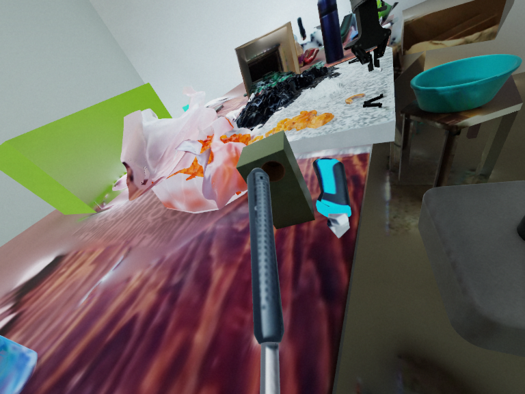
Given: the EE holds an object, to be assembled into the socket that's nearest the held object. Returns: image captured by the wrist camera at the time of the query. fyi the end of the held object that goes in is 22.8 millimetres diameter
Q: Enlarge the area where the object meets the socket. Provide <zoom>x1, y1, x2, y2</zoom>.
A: <zoom>200, 150, 300, 250</zoom>
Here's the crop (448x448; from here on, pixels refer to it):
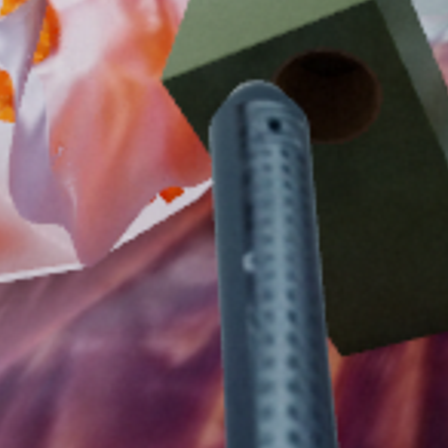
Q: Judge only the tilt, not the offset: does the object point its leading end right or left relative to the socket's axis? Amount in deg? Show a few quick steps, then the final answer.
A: Leading end at (257, 103)
50 mm back along its center line: (262, 263)
If it were straight, that would be at (230, 245)
The difference has a component of 33.8 px right
At about 5.09 px/mm, that's 33.8 / 5.09 = 6.6 mm
Its rear end leans asin(6.6 / 50) = 8° that way, so its leading end points left
Final answer: Left, 8°
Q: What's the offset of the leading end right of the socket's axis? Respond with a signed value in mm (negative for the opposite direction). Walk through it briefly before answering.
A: Leading end at (257, 103), socket at (324, 98)
Gap along the axis ≈ 3.4 mm
Pushed straight in, it lands at (259, 95)
Its miss has a component of 65.3 px left
Scale that way ≈ 4.14 px/mm
Offset = 65.3 / 4.14 = 15.8 mm
Final answer: -15.8
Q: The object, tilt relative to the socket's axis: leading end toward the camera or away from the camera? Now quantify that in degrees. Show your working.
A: If it were straight, the object would be seen about 34° from end-on
It's seen about 39° from end-on
Its rear end leans 39 - 34 = 5° away from the camera, so its leading end points toward the camera
Final answer: Toward, 5°
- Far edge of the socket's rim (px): (317, 140)
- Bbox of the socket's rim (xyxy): [272, 51, 377, 140]
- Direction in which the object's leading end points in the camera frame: [-0.04, -0.72, 0.69]
